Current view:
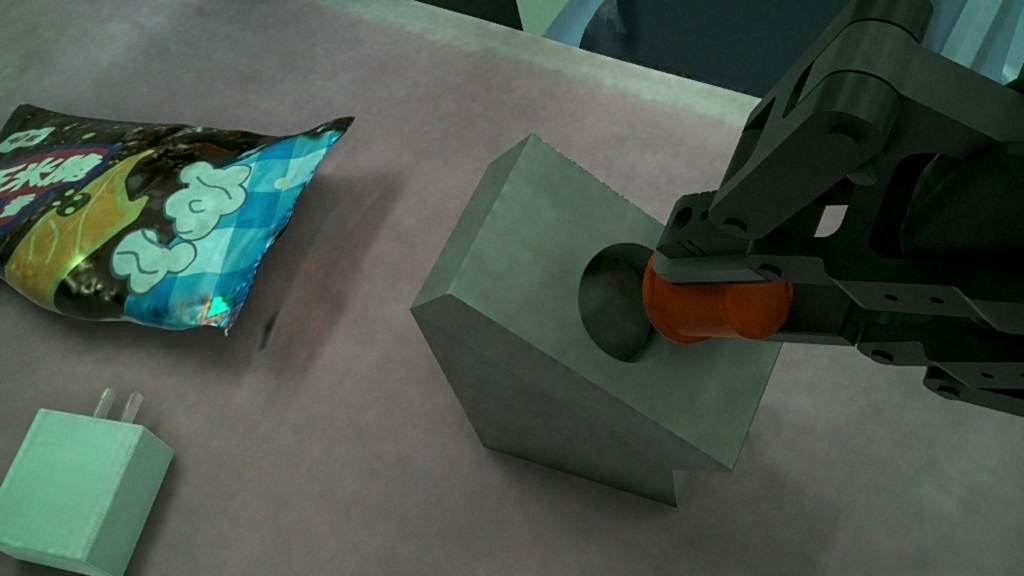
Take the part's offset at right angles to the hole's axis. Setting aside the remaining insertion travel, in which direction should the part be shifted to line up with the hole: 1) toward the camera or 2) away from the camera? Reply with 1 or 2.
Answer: 1

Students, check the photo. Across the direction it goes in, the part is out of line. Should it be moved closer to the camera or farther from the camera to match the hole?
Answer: Closer

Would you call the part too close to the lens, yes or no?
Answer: No

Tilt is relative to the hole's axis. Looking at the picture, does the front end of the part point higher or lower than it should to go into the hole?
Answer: higher
